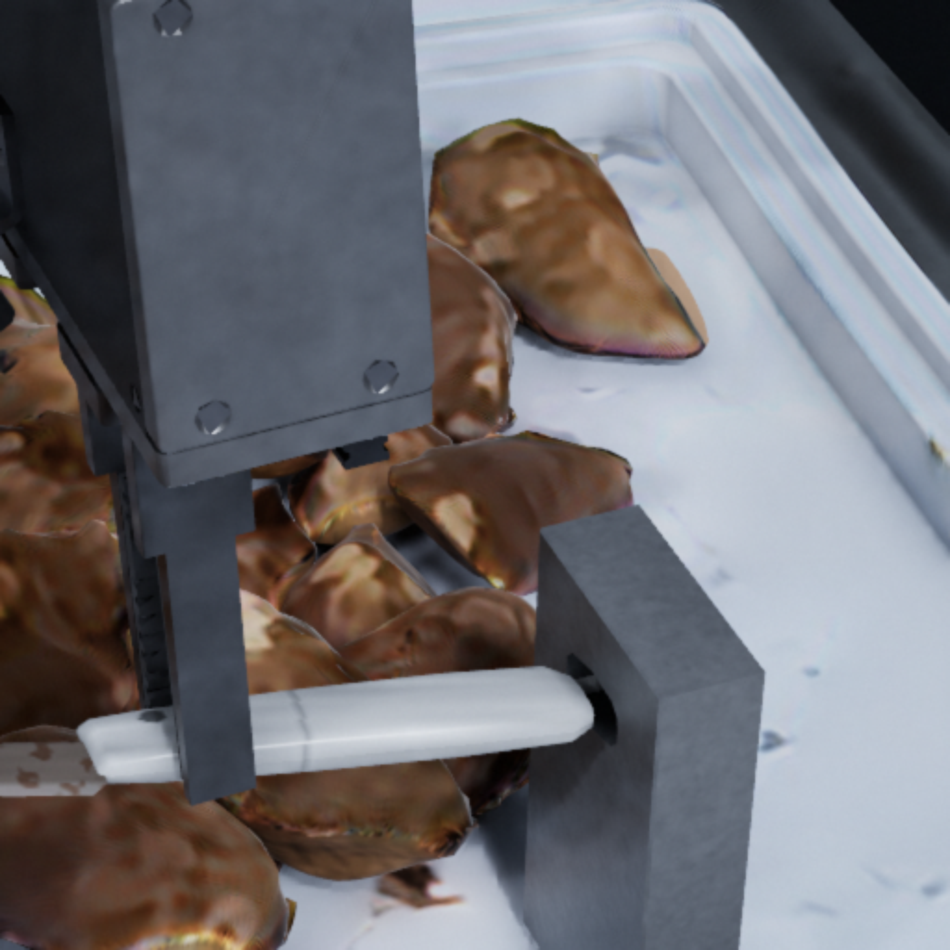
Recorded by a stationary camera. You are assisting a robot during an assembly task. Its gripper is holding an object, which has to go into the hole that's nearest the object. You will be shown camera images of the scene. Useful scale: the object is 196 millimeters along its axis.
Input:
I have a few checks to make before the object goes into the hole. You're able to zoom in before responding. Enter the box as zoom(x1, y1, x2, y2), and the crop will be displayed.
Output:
zoom(180, 430, 690, 940)
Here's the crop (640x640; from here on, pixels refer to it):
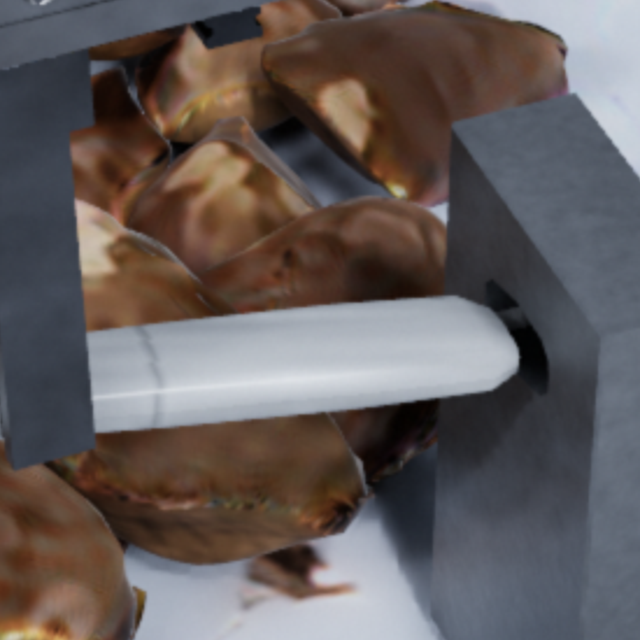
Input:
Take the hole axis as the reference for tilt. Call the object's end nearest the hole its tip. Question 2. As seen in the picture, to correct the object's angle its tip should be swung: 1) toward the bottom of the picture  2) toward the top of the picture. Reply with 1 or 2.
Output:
2
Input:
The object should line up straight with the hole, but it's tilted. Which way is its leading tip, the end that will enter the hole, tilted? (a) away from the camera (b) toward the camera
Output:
a
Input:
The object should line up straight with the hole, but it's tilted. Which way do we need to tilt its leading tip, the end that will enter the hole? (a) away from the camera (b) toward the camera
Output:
b
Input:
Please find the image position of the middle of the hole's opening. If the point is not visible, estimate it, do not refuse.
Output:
x=516, y=337
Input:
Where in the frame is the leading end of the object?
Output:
x=506, y=339
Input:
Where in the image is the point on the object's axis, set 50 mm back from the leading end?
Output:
x=194, y=370
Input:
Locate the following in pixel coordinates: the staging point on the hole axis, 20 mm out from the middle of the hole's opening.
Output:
x=394, y=368
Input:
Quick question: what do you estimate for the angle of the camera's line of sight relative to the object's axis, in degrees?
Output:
67°
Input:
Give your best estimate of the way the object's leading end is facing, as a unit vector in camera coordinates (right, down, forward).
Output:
[0.93, -0.07, 0.37]
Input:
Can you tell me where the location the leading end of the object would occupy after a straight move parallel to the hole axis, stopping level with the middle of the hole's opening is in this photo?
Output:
x=516, y=337
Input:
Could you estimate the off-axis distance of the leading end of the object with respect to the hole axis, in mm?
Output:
0 mm
